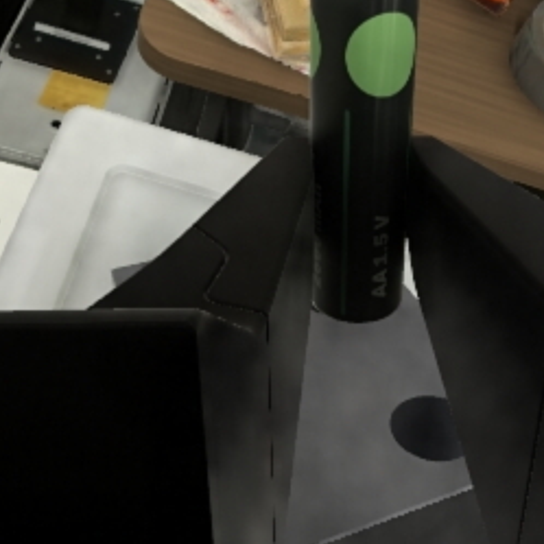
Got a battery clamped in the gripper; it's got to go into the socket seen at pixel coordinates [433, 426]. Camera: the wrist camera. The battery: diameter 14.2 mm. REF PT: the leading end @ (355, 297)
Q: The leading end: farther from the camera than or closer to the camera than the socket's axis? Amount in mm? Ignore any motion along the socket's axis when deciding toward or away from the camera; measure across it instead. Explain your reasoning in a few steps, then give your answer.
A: Leading end at (355, 297), socket at (433, 426)
Gap along the axis ≈ 30.4 mm
Pushed straight in, it lands at (352, 447)
Its miss has a component of 29.7 px closer to the camera
Scale that way ≈ 4.48 px/mm
Offset = 29.7 / 4.48 = 6.6 mm
Answer: closer, 6.6 mm
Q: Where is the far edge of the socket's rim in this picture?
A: (432, 396)
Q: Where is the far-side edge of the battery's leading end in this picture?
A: (359, 270)
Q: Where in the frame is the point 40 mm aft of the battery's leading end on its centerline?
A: (362, 47)
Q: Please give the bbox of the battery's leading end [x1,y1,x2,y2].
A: [309, 270, 402, 326]
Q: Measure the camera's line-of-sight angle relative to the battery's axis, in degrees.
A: 54°
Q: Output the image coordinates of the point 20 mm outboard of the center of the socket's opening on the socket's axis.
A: (440, 332)
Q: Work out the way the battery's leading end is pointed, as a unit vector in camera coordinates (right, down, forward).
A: [0.01, 0.93, 0.37]
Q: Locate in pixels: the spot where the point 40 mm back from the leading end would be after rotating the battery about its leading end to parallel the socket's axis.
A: (361, 46)
